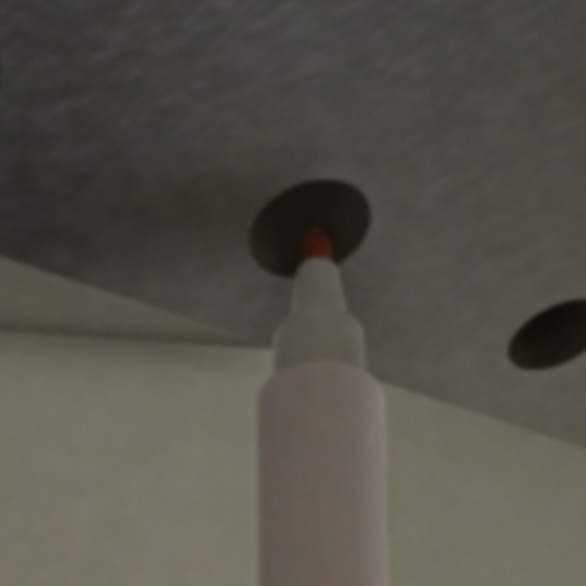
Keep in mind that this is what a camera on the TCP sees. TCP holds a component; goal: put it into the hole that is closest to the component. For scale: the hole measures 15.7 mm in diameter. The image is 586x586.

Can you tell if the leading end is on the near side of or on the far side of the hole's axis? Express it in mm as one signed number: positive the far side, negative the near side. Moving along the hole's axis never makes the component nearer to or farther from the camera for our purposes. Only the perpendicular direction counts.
-3.3
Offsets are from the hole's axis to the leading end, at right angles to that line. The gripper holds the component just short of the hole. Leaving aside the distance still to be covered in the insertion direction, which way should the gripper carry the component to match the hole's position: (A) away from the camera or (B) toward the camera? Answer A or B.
A
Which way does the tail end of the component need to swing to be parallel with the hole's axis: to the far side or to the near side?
far side
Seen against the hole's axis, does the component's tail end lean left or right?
left
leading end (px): (316, 230)
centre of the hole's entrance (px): (309, 231)
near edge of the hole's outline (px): (298, 184)
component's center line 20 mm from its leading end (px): (319, 375)
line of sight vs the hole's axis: 50°
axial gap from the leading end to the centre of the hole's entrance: 3.1 mm
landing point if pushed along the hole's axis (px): (311, 209)
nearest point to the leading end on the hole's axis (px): (315, 251)
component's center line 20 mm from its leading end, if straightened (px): (352, 372)
